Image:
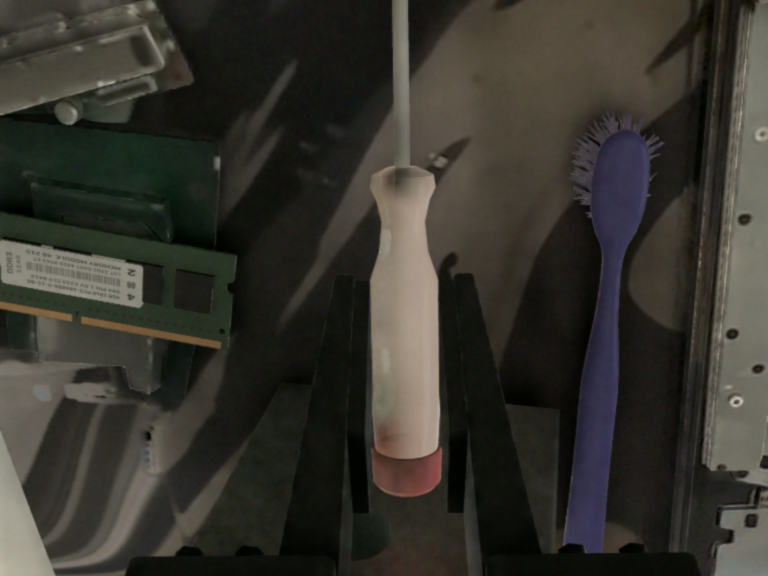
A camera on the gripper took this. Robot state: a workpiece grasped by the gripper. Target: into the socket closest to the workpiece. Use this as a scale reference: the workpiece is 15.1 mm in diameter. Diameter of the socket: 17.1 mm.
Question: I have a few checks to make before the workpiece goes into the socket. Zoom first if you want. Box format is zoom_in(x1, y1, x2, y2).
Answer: zoom_in(150, 166, 560, 576)
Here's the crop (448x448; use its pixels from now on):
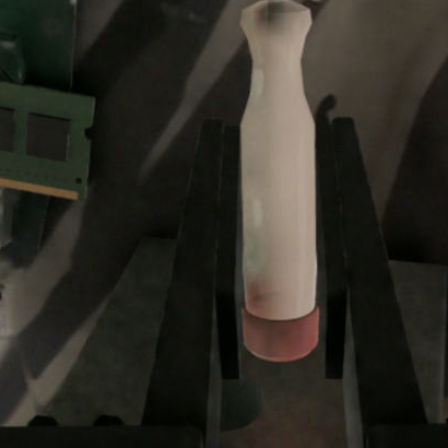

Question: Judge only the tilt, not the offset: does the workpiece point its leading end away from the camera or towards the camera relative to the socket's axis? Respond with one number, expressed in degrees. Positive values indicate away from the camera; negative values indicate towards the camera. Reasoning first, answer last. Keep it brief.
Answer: If it were straight, the workpiece would be seen about 49° from end-on
It's seen about 63° from end-on
Its back end leans 63 - 49 = 14° away from the camera, so its leading end points towards the camera
Answer: -14

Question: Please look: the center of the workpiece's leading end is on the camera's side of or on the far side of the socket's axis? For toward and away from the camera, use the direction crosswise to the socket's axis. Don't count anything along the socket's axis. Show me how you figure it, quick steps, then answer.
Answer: Leading end at [280, 347], socket at [224, 400]
Gap along the axis ≈ 17.3 mm
Pushed straight in, it lands at [282, 411]
Its miss has a component of 13.1 px towards the camera
Scale that way ≈ 3.5 px/mm
Offset = 13.1 / 3.5 = 3.7 mm
Answer: camera's side

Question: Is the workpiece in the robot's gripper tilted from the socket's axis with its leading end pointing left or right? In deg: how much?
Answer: left, 1 degree

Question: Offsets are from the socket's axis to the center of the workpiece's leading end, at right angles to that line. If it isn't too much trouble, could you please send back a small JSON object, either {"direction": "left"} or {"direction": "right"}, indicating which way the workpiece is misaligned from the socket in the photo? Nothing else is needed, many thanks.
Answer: {"direction": "right"}

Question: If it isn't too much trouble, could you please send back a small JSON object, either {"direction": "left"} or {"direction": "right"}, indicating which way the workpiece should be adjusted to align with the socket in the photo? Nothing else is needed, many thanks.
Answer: {"direction": "left"}
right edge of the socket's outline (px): [265, 398]
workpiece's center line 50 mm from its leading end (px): [277, 101]
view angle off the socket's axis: 46 degrees
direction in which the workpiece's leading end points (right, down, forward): [0.02, 0.97, 0.23]
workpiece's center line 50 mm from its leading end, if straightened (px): [276, 124]
